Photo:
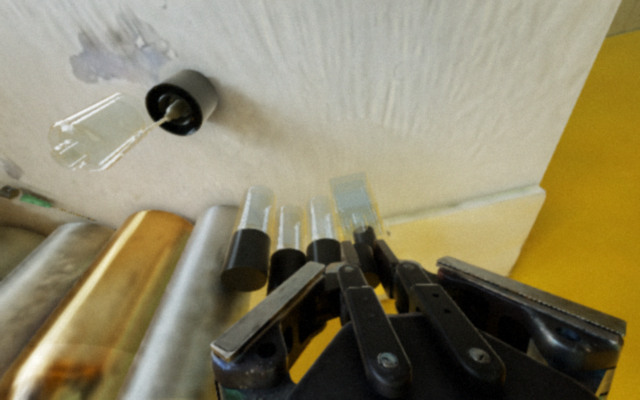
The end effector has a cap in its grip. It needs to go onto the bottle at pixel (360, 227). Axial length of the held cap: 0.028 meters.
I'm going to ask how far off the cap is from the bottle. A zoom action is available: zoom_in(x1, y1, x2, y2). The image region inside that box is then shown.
zoom_in(310, 210, 420, 320)
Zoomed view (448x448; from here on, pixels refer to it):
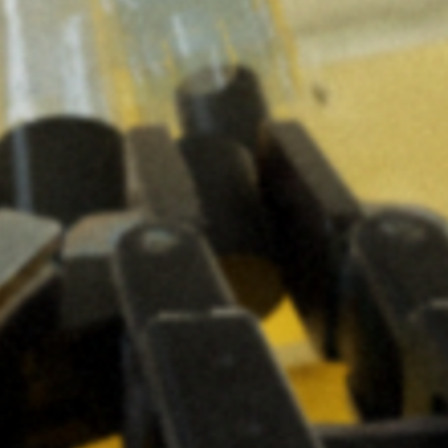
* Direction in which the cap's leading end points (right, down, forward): [-0.04, -0.53, 0.85]
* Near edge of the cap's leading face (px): x=188, y=134
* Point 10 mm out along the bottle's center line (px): x=215, y=111
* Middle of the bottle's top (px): x=204, y=72
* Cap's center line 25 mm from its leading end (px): x=226, y=283
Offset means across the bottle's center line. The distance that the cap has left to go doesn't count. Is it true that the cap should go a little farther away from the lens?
No
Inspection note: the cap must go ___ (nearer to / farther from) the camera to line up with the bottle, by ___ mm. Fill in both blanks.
Nearer to, 5.8 mm
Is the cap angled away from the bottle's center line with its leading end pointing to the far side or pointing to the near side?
Far side
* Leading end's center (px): x=198, y=172
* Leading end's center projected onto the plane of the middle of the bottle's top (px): x=180, y=98
